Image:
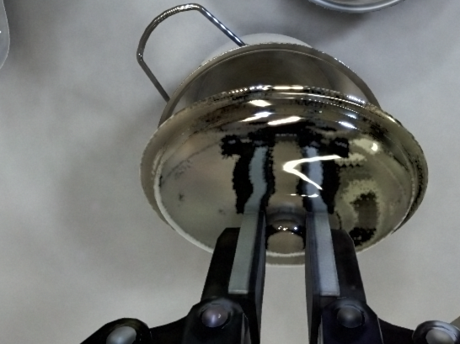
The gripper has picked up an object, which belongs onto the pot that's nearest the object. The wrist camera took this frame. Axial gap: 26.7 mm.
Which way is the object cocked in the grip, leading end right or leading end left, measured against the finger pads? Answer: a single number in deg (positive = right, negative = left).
0

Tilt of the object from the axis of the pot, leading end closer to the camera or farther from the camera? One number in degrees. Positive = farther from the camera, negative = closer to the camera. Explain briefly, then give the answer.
If it were straight, the object would be seen about 29° from end-on
It's seen about 54° from end-on
Its rear end leans 54 - 29 = 25° farther from the camera, so its leading end points closer to the camera
Final answer: -25

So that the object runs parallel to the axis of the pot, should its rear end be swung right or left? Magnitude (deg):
10° right

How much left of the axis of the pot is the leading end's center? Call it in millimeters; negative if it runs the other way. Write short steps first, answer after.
Leading end at (285, 198), pot at (276, 166)
Gap along the axis ≈ 26.7 mm
Pushed straight on, it lands at (279, 167)
Its miss has a component of 2.4 px right
Scale that way ≈ 2.45 px/mm
Offset = 2.4 / 2.45 = 1.0 mm
Final answer: -1.0

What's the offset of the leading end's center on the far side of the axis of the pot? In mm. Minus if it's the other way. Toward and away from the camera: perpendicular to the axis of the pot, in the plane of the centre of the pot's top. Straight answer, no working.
0.4

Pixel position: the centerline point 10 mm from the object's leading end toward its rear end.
(285, 222)

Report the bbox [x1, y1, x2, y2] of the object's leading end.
[139, 84, 427, 260]

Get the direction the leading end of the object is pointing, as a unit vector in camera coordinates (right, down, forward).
[-0.01, -0.80, 0.60]
